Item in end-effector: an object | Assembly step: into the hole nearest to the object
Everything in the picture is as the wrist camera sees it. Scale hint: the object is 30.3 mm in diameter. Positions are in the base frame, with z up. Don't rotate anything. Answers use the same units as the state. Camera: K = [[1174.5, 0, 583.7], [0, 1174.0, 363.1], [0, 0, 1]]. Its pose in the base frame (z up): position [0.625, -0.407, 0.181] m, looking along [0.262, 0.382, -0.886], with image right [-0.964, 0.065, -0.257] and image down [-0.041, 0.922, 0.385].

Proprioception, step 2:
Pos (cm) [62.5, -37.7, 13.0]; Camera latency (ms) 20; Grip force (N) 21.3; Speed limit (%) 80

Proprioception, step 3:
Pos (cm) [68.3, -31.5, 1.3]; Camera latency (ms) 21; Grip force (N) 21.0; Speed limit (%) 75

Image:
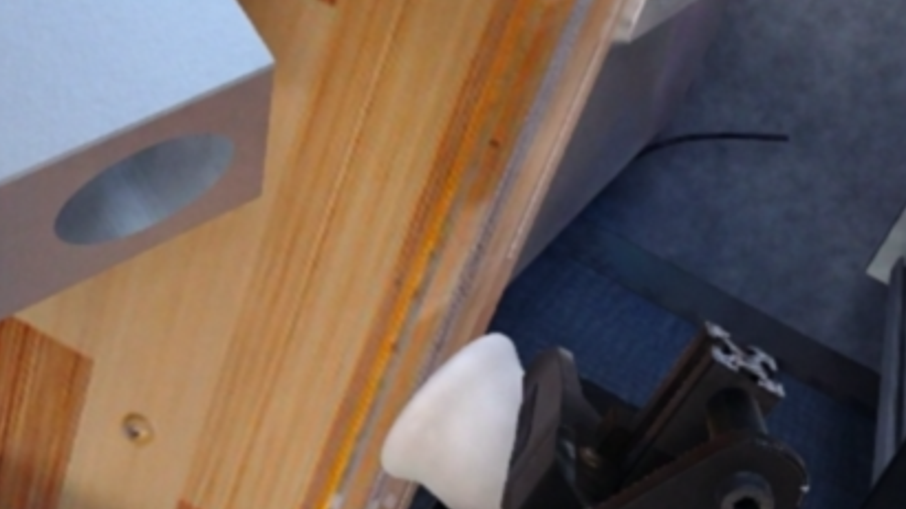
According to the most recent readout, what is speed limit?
75%
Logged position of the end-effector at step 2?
[62.5, -37.7, 13.0]
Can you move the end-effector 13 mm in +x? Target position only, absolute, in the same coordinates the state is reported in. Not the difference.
[69.6, -31.5, 1.3]
